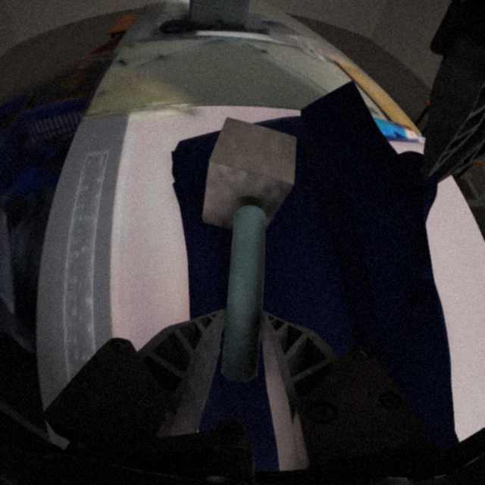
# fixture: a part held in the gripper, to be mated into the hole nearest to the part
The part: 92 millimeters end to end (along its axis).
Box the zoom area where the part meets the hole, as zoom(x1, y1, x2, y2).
zoom(180, 170, 320, 310)
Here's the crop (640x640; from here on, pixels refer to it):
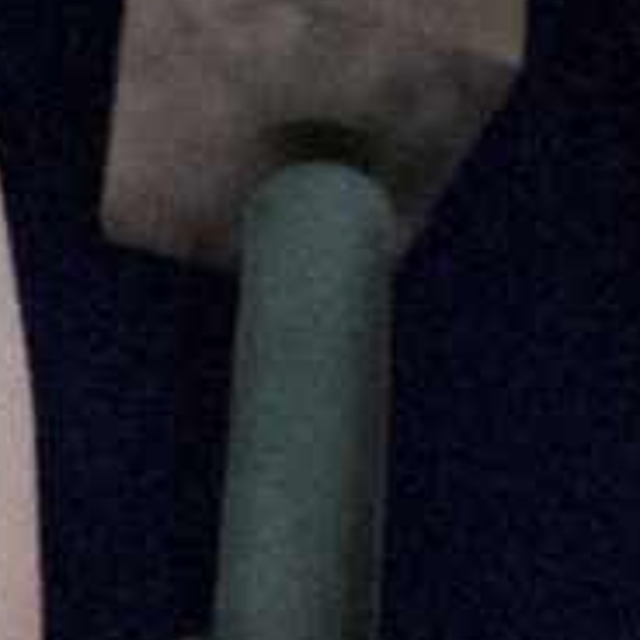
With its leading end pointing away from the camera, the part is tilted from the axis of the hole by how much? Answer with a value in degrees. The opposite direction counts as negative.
-6
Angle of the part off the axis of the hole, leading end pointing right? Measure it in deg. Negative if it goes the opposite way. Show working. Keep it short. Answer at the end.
Leading end at [321, 183]
50 mm back along its center line: [295, 584]
If it were straight, that would be at [245, 568]
The difference has a component of 53.9 px right
At about 9.23 px/mm, that's 53.9 / 9.23 = 5.8 mm
Its rear end leans asin(5.8 / 50) = 7° that way, so its leading end points left
Answer: -7
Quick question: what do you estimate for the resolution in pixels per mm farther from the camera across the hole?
4.6
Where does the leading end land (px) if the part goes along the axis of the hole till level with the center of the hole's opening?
[323, 174]
